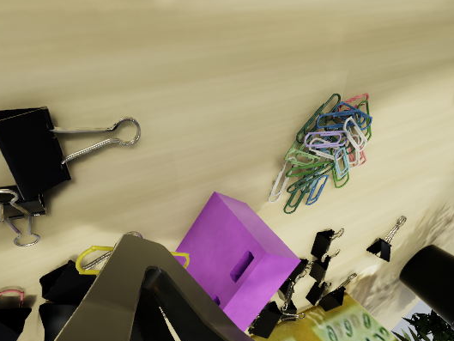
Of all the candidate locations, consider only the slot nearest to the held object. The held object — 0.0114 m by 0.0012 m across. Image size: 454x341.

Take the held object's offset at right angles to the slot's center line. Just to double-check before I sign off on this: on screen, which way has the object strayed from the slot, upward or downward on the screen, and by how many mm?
Downward, 3 mm
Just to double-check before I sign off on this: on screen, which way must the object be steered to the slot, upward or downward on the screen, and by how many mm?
Upward, 3 mm
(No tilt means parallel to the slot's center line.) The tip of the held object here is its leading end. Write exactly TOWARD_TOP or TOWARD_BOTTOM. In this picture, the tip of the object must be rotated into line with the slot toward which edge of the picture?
TOWARD_BOTTOM
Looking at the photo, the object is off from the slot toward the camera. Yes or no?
No
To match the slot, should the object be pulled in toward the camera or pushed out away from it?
Pulled in
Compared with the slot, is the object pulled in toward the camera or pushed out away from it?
Pushed out
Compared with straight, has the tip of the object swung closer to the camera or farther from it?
farther
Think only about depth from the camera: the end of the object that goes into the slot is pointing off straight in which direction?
Away from the camera
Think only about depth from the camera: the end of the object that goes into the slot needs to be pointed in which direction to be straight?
Toward the camera
